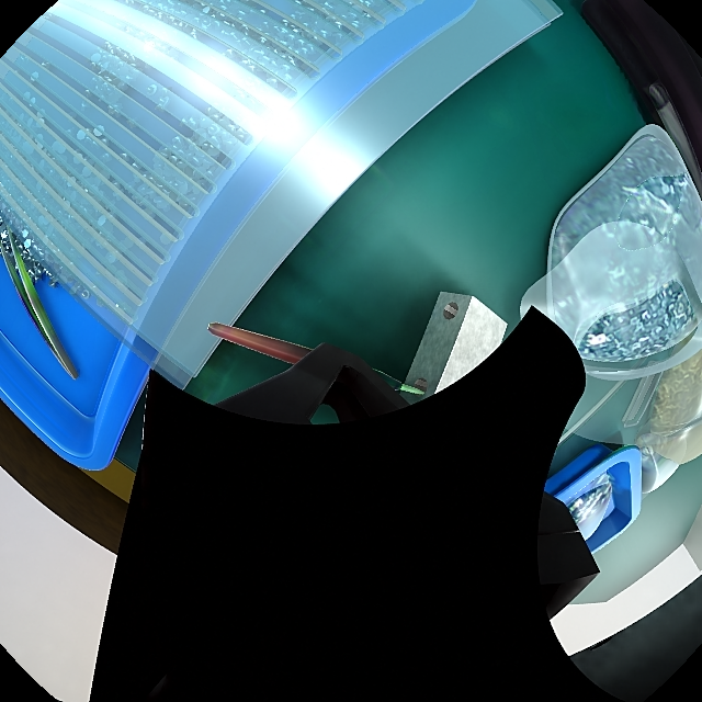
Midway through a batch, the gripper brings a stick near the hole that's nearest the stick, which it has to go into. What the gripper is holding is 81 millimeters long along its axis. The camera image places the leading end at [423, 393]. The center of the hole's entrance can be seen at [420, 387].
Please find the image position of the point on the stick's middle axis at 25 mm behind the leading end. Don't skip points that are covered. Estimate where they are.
[373, 378]
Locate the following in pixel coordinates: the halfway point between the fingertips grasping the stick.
[335, 360]
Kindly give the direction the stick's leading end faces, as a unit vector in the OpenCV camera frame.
[0.81, 0.28, 0.51]
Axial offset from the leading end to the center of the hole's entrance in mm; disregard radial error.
2 mm
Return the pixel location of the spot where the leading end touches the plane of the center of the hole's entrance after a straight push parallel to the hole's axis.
[427, 394]
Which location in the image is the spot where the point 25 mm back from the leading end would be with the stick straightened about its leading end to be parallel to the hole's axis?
[375, 377]
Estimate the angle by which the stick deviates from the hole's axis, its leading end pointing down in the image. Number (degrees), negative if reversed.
-1
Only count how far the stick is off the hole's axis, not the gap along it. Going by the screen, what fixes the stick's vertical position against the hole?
Bring it higher
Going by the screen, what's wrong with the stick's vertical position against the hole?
It's low
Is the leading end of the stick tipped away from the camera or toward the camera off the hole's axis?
toward
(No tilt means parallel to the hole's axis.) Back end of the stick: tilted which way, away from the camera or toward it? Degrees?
Away from the camera, 3°
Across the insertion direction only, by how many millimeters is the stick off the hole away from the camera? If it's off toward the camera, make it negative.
-5 mm
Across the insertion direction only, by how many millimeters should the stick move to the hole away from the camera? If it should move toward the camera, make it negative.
+5 mm
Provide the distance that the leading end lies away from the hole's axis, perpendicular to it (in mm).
5
